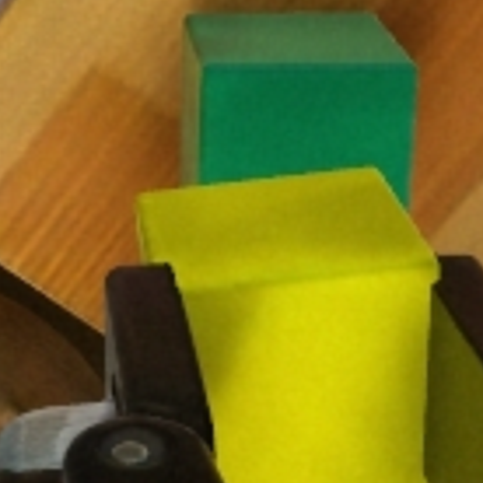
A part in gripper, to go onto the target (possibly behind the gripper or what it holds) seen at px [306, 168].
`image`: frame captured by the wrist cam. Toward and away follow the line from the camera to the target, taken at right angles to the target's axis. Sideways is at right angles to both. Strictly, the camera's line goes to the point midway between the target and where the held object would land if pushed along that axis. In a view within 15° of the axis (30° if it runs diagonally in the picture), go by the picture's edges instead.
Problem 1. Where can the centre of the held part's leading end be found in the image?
[264, 289]

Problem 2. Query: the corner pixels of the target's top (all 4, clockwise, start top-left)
[203, 67], [419, 65], [406, 265], [198, 266]

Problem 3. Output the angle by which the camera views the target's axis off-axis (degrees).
22

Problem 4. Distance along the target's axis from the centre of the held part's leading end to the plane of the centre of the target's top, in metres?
0.026 m

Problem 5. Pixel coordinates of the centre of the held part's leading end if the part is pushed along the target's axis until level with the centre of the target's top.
[238, 210]

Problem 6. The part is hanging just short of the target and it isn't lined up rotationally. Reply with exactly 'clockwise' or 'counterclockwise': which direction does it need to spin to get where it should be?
clockwise

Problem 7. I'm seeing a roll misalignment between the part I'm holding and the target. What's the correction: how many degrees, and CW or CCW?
6° CW

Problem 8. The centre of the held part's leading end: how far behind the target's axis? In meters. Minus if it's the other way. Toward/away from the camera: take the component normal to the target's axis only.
+0.002

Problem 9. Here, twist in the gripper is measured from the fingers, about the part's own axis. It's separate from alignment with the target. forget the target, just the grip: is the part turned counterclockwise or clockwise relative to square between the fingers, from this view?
counterclockwise

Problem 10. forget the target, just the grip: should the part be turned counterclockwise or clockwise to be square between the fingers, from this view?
clockwise
